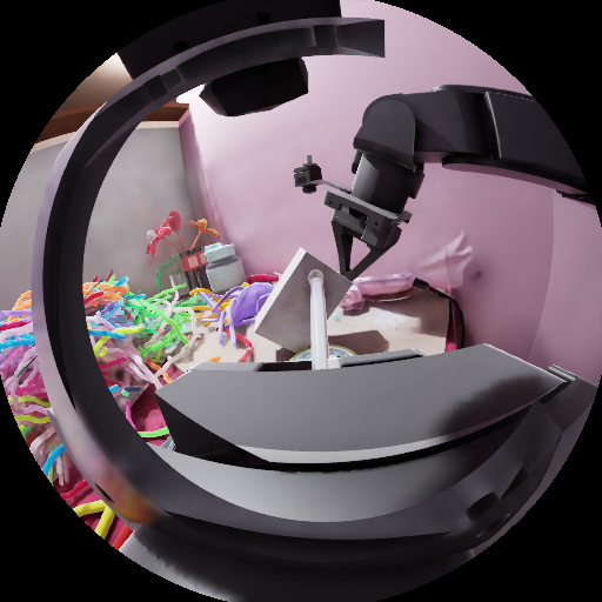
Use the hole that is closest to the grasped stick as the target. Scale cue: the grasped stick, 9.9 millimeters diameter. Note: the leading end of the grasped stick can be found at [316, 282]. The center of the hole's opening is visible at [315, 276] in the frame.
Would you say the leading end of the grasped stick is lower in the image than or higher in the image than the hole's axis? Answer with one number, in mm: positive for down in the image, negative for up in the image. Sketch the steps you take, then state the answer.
Leading end at [316, 282], hole at [315, 276]
Gap along the axis ≈ 2.7 mm
Pushed straight in, it lands at [315, 281]
Its miss has a component of 4.9 px down in the image
Scale that way ≈ 1.26 px/mm
Offset = 4.9 / 1.26 = 3.9 mm
Answer: 3.9
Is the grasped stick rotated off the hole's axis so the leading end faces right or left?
Right
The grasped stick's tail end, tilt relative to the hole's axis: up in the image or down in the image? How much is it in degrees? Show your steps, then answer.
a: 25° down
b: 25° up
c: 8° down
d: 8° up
Leading end at [316, 282]
50 mm back along its center line: [319, 336]
If it were straight, that would be at [336, 306]
The difference has a component of 33.6 px down in the image
At about 1.58 px/mm, that's 33.6 / 1.58 = 21.3 mm
Its tail end leans asin(21.3 / 50) = 25° that way, so its leading end points up in the image
Answer: a
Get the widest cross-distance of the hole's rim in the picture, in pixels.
15 px
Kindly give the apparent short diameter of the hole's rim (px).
14 px
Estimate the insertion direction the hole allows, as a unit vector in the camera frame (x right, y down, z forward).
[-0.15, -0.34, 0.93]
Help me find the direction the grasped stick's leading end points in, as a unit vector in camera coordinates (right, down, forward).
[0.02, -0.71, 0.70]
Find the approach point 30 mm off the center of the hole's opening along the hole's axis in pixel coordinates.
[325, 287]
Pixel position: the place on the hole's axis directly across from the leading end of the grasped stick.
[316, 277]
